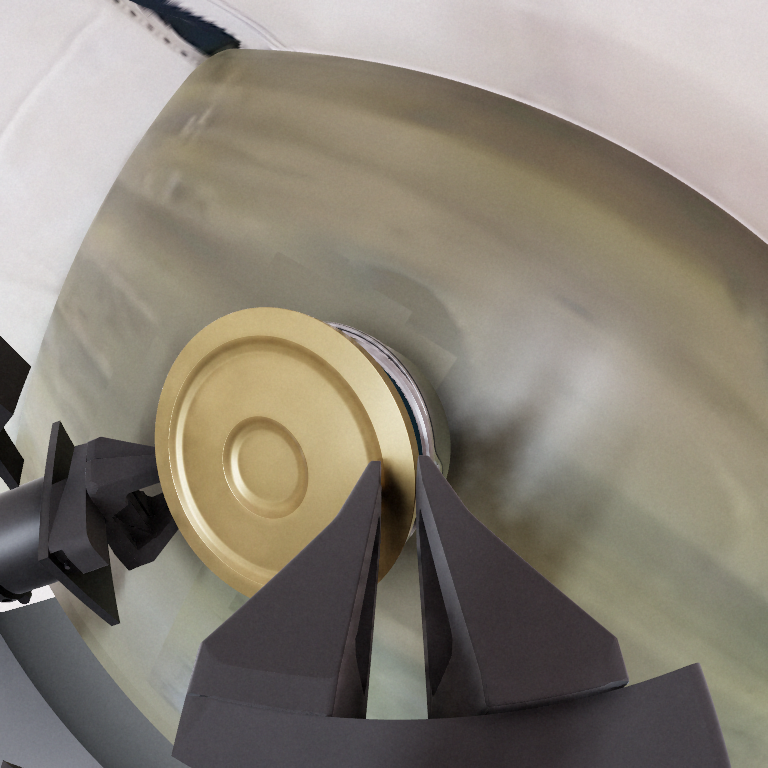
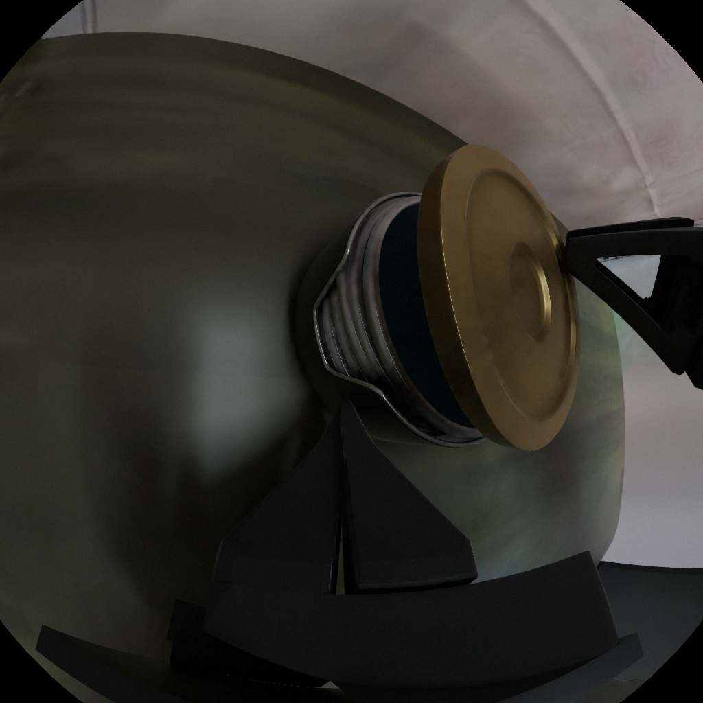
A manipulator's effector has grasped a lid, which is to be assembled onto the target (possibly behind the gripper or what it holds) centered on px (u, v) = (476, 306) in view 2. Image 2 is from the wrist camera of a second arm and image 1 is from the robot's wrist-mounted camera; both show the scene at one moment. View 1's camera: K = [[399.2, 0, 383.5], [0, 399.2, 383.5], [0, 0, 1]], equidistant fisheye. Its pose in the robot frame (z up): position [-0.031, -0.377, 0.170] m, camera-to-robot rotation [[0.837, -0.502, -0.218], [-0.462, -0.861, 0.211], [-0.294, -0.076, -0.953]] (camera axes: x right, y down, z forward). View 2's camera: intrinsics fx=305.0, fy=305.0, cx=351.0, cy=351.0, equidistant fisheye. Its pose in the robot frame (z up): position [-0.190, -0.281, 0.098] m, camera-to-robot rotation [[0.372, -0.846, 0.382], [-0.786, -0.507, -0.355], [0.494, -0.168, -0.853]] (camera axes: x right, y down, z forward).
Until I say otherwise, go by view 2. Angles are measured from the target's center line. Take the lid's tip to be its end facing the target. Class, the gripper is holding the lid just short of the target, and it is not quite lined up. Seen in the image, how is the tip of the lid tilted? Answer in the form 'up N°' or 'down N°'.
up 7°

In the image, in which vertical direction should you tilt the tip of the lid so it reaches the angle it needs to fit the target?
Down

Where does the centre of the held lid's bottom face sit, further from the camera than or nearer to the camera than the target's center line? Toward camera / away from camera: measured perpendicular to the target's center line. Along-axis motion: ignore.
Nearer

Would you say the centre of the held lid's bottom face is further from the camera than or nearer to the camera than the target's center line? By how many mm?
1 mm nearer

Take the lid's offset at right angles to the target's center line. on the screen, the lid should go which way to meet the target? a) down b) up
b

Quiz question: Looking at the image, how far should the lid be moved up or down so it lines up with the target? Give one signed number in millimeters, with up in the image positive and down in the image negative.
+1 mm

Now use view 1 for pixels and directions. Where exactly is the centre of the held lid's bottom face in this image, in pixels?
(271, 465)

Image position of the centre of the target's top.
(302, 458)

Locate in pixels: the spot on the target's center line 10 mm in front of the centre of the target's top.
(290, 460)

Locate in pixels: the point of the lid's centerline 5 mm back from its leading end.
(263, 468)

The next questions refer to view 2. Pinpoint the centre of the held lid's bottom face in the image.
(519, 293)

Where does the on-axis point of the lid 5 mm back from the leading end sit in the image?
(530, 291)

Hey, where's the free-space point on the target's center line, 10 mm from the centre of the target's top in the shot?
(495, 300)

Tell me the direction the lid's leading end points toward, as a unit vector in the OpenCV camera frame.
[-0.53, 0.06, 0.84]

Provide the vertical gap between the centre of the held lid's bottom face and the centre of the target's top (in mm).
22

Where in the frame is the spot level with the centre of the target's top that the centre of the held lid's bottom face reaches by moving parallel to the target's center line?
(475, 308)

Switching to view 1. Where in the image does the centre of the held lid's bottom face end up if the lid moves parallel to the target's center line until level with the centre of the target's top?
(300, 459)
